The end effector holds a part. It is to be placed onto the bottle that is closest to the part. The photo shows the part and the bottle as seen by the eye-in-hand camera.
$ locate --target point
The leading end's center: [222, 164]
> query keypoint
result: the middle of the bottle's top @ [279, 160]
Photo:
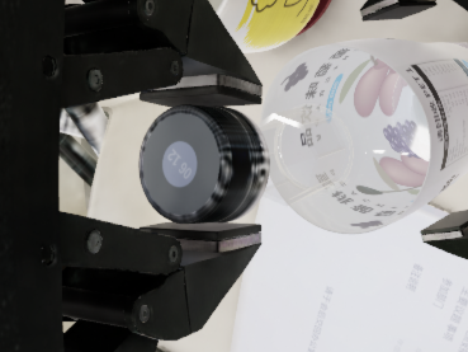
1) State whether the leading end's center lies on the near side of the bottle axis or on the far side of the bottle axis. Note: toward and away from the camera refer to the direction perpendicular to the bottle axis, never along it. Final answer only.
Far side
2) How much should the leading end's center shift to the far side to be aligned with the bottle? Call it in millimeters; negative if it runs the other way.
-13.4
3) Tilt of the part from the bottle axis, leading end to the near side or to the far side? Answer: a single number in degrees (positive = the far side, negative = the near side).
8
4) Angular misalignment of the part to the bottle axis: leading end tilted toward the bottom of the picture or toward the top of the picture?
Down
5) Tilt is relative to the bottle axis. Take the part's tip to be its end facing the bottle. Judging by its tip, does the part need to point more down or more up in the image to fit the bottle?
up
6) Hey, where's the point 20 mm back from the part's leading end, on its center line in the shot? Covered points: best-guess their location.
[180, 163]
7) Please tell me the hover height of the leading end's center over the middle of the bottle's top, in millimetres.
8.8 mm
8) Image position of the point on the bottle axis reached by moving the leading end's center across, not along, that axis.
[262, 166]
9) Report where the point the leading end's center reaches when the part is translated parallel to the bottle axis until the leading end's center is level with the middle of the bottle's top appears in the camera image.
[240, 158]
